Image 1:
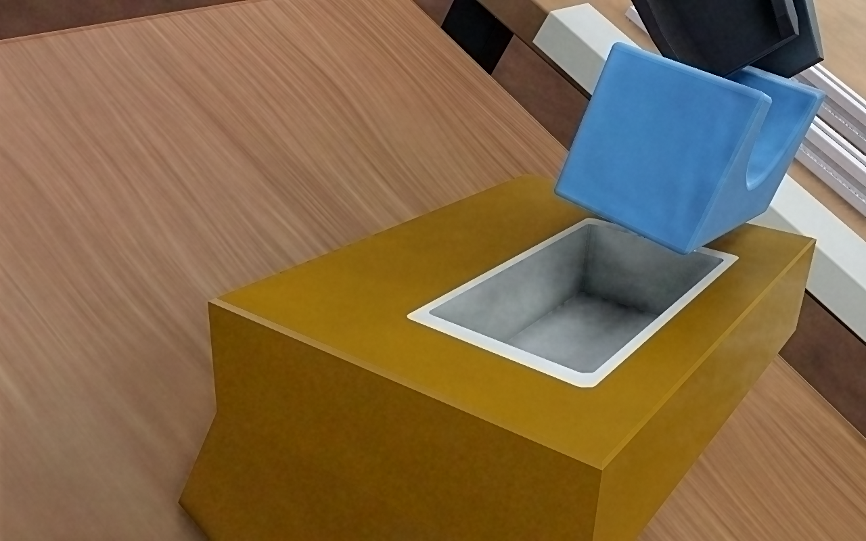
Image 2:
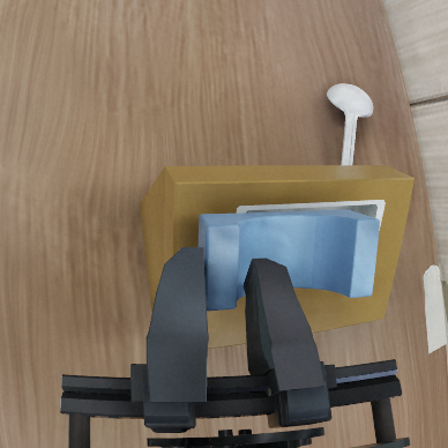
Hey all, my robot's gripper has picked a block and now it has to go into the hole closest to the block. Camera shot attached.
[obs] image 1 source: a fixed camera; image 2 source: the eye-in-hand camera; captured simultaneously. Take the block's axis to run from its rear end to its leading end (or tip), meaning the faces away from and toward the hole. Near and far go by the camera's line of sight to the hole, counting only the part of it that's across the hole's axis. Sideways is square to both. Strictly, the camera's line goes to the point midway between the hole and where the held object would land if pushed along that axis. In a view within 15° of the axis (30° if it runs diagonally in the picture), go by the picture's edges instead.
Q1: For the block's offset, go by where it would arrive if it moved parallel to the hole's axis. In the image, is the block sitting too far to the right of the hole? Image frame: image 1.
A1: Yes
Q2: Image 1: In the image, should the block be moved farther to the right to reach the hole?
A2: No
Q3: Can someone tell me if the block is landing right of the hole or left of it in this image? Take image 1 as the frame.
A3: It's landing right of it.
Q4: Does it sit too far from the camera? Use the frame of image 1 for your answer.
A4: Yes.
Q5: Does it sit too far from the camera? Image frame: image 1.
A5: Yes.
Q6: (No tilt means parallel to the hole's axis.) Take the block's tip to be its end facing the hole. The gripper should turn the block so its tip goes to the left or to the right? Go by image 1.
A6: So the tip goes to the right.
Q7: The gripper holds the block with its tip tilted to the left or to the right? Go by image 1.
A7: The tip is tilted to the left.
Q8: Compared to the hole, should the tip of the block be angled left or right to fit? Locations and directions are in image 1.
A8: Right.
